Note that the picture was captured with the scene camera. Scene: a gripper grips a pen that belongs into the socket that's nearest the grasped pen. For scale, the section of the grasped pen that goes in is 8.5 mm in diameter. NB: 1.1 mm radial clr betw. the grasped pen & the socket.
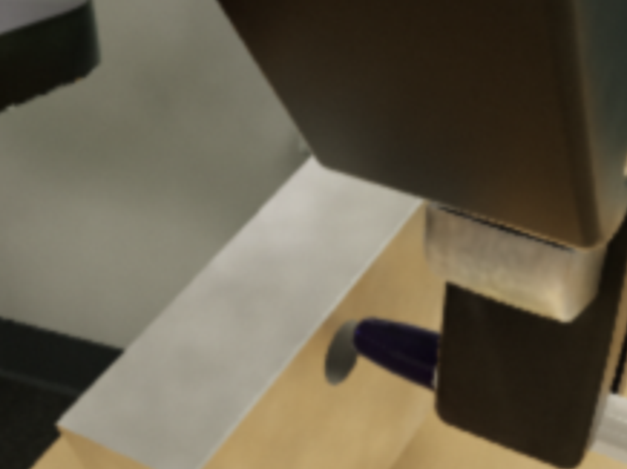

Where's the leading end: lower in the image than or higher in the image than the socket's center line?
Higher
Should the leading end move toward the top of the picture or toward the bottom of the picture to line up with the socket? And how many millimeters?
3.5 mm down
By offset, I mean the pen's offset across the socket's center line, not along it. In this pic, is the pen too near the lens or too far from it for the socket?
Too near
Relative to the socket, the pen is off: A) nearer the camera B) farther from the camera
A
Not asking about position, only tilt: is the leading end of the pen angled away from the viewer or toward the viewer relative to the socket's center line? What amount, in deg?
0°
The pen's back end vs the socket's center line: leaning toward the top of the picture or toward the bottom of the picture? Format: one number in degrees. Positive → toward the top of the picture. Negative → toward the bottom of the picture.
0
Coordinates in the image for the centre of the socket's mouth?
[343, 352]
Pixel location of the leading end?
[357, 332]
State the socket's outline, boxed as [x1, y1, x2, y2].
[324, 319, 361, 385]
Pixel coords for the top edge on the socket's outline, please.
[355, 320]
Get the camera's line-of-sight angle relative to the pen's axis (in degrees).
64
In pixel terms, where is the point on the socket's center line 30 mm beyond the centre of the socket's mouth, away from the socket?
[517, 420]
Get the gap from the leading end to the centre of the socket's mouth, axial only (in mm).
3.6
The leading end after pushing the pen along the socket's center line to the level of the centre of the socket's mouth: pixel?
[336, 325]
